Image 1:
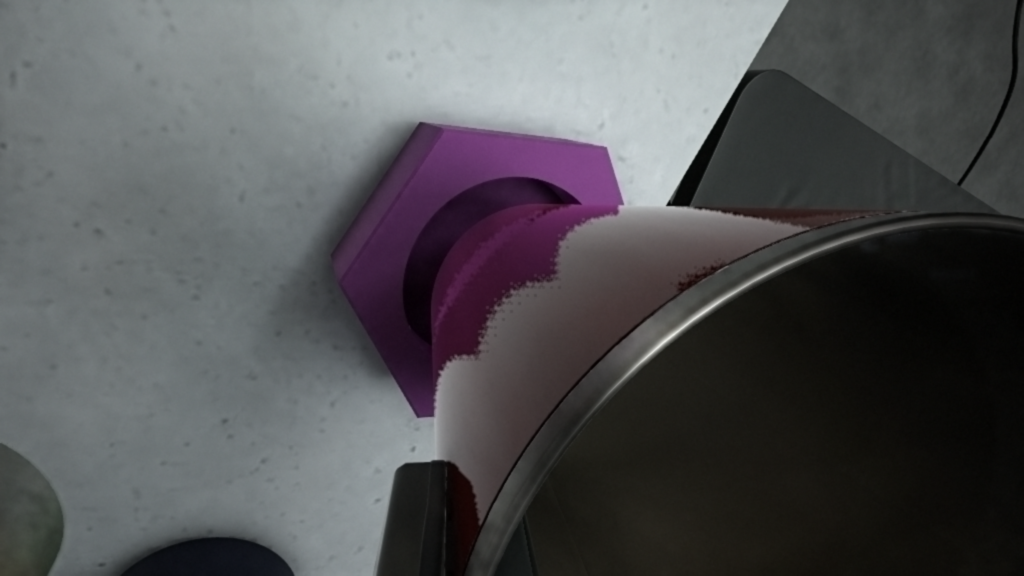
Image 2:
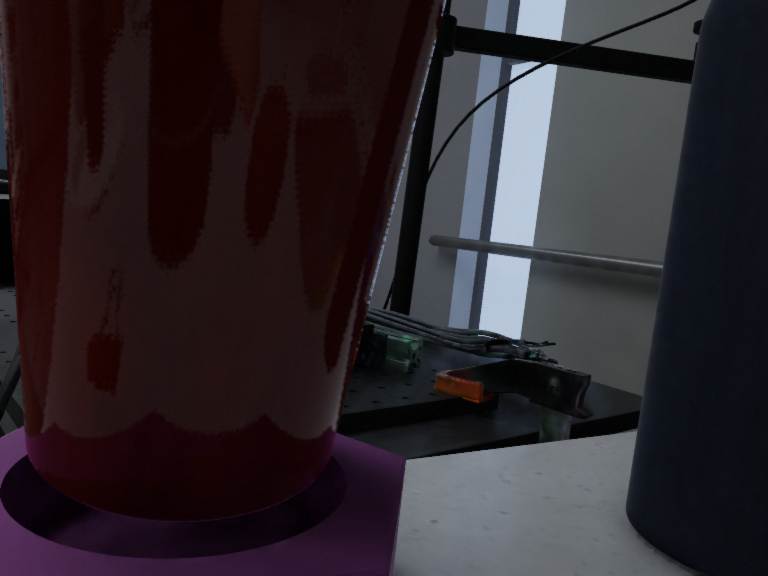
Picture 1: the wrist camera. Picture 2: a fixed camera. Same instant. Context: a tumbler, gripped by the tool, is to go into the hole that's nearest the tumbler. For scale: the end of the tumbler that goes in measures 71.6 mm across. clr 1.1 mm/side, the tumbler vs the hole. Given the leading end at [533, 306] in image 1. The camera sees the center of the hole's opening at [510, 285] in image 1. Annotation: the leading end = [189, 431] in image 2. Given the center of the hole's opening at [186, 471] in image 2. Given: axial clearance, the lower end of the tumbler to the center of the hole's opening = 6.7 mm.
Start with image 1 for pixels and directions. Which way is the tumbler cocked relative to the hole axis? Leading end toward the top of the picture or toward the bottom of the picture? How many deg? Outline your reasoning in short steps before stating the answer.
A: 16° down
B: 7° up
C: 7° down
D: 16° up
Leading end at [533, 306]
50 mm back along its center line: [582, 354]
If it were straight, that would be at [606, 372]
The difference has a component of 21.0 px toward the top of the picture
At about 3.49 px/mm, that's 21.0 / 3.49 = 6.0 mm
Its rear end leans asin(6.0 / 50) = 7° that way, so its leading end points toward the bottom of the picture
Answer: C

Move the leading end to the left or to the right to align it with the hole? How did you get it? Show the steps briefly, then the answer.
Leading end at [533, 306], hole at [510, 285]
Gap along the axis ≈ 6.7 mm
Pushed straight in, it lands at [526, 299]
Its miss has a component of 15.4 px to the right
Scale that way ≈ 2.72 px/mm
Offset = 15.4 / 2.72 = 5.7 mm
Answer: left

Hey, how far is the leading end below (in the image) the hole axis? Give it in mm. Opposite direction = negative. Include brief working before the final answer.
Leading end at [533, 306], hole at [510, 285]
Gap along the axis ≈ 6.7 mm
Pushed straight in, it lands at [526, 299]
Its miss has a component of 16.2 px toward the bottom of the picture
Scale that way ≈ 2.72 px/mm
Offset = 16.2 / 2.72 = 6.0 mm
Answer: +6.0
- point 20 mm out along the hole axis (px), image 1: [533, 305]
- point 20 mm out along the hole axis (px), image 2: [193, 387]
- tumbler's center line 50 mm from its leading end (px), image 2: [210, 229]
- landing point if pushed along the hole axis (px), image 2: [187, 458]
